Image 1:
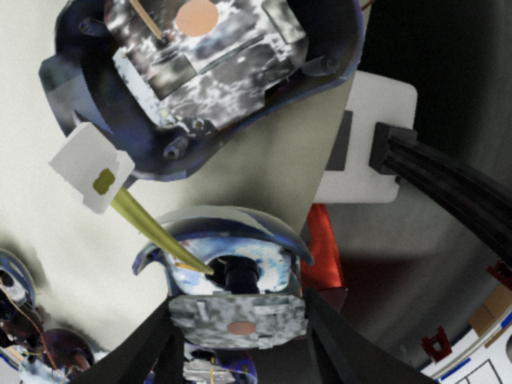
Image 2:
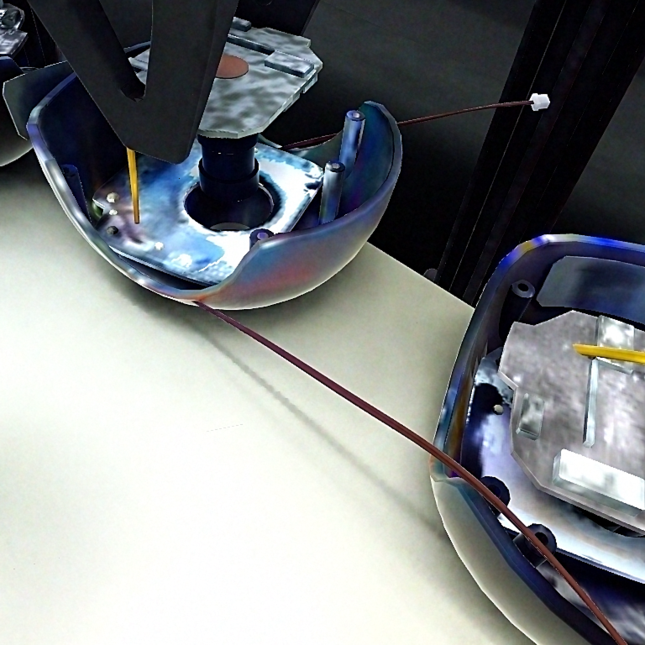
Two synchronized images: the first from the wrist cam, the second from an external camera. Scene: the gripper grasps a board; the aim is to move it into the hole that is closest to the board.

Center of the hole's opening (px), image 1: (229, 273)
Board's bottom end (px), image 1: (241, 268)
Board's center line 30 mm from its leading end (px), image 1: (241, 321)
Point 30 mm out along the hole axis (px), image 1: (228, 325)
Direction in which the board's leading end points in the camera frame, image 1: [-0.04, -0.43, 0.90]
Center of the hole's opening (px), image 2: (229, 201)
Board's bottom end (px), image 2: (229, 184)
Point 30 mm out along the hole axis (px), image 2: (226, 96)
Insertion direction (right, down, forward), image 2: [-0.11, 0.64, 0.76]
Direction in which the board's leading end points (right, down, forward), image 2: [-0.09, 0.64, 0.77]
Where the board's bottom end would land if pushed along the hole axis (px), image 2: (229, 185)
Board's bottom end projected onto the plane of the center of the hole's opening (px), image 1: (241, 267)

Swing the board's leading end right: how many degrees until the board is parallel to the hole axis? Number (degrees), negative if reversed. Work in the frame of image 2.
-1

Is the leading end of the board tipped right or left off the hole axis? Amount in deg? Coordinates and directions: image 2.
Right, 1°

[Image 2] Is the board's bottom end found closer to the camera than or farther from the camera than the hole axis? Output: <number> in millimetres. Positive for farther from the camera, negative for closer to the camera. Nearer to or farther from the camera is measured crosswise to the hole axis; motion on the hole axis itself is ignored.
7.0

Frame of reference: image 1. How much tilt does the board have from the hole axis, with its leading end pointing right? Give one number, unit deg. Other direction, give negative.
1

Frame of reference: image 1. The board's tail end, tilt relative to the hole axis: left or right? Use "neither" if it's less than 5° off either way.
neither
